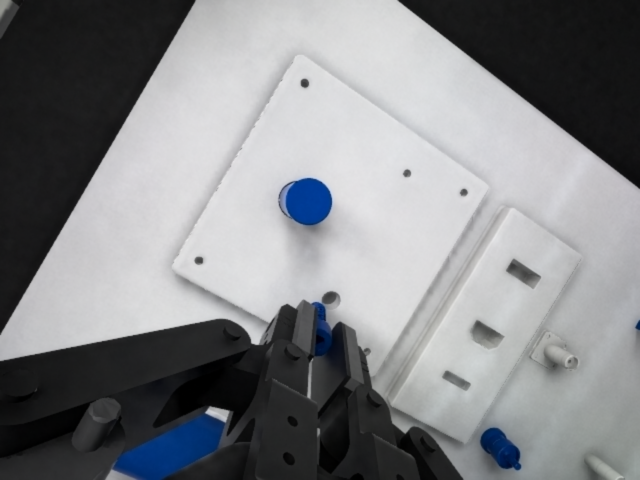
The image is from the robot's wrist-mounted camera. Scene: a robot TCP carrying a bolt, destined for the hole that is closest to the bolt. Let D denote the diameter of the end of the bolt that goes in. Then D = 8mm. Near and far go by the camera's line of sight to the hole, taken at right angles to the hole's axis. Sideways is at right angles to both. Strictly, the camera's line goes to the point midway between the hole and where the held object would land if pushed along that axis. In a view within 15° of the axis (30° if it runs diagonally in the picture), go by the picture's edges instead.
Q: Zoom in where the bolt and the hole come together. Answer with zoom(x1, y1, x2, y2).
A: zoom(290, 270, 390, 370)
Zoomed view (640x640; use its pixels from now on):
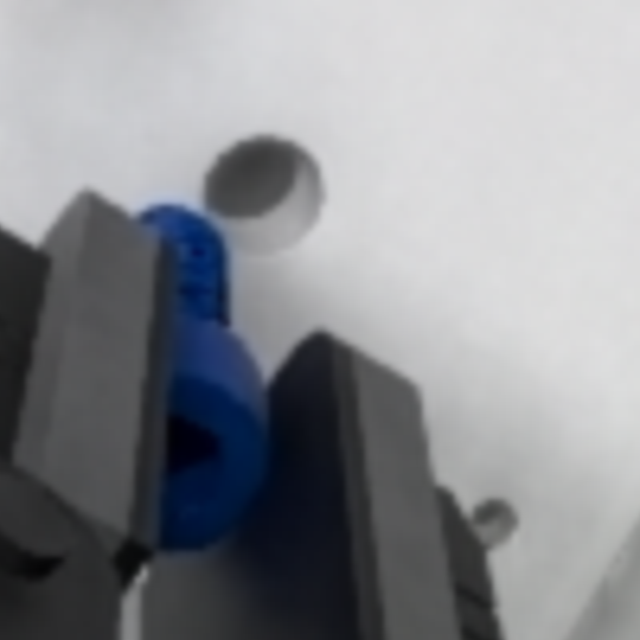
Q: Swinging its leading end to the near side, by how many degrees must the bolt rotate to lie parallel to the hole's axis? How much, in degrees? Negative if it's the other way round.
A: -4
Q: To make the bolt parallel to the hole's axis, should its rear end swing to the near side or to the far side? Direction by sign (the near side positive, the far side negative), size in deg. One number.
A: 4
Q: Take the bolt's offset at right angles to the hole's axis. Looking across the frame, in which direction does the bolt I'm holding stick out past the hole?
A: To the left.
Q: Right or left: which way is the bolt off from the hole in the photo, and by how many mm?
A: Left, 7.9 mm
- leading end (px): x=170, y=254
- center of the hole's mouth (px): x=263, y=197
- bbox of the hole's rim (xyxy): [204, 138, 322, 256]
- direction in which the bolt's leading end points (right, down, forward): [0.00, -0.27, 0.96]
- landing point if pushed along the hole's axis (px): x=164, y=240
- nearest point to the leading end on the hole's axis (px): x=272, y=211
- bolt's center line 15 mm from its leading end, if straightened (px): x=203, y=323
